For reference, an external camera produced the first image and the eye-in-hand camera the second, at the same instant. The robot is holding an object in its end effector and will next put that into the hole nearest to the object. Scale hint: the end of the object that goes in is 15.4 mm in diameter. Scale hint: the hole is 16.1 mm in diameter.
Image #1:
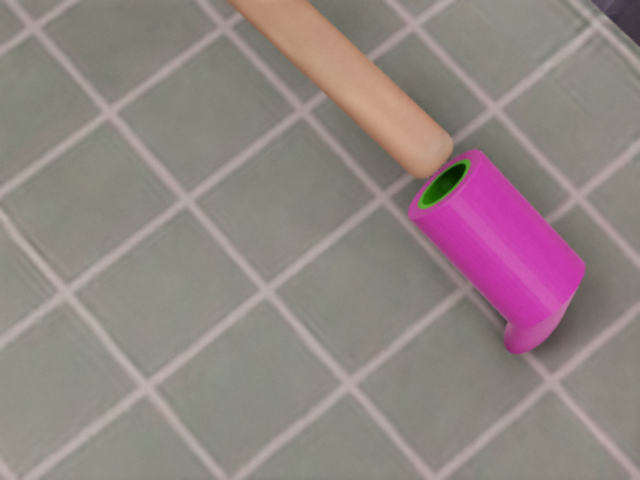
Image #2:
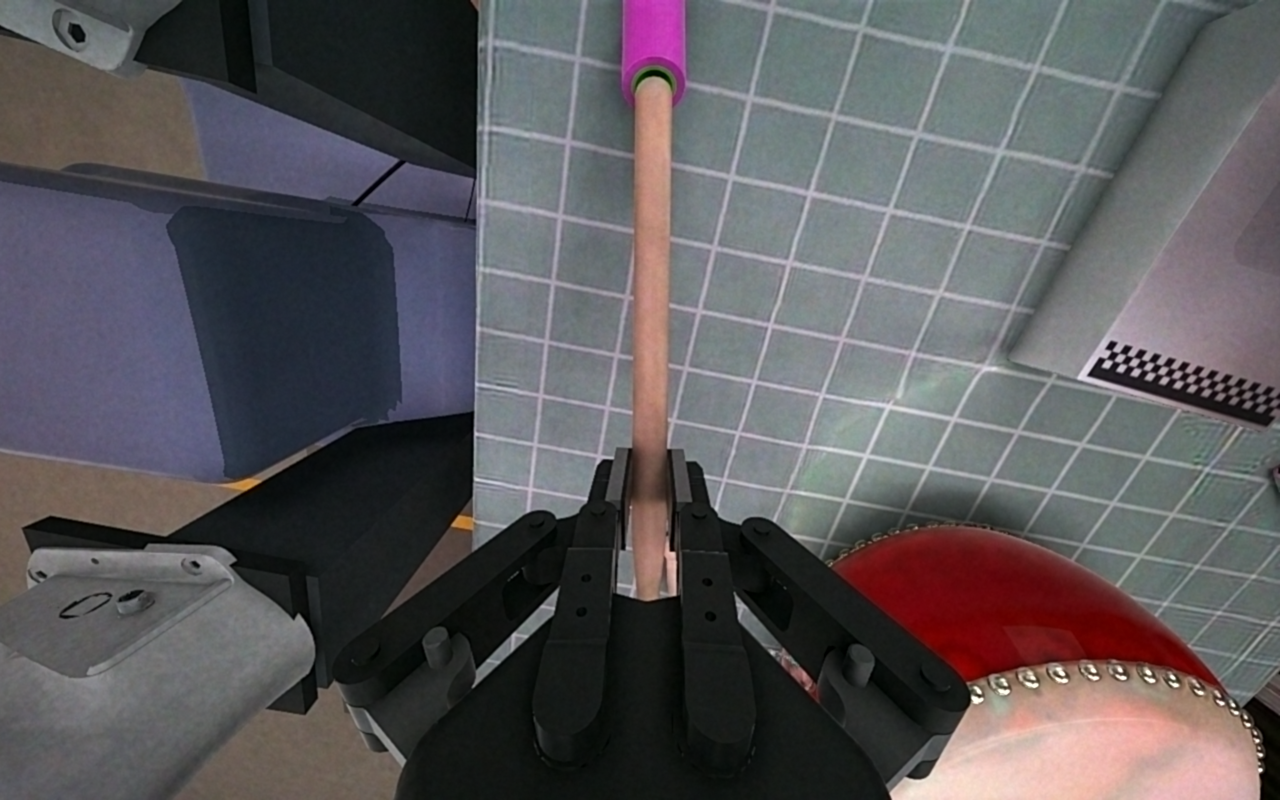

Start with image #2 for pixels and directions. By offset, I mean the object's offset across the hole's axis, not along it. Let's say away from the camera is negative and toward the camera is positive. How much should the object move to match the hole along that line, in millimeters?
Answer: -7.4 mm
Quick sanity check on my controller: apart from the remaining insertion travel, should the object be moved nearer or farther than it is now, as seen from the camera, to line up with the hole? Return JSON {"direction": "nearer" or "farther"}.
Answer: {"direction": "farther"}
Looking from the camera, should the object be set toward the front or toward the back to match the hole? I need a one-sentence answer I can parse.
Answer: It should be set toward the back.
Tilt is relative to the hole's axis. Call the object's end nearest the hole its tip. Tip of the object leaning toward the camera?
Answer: Yes
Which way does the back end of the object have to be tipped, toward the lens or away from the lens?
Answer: Toward the lens
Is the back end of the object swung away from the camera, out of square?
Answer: Yes
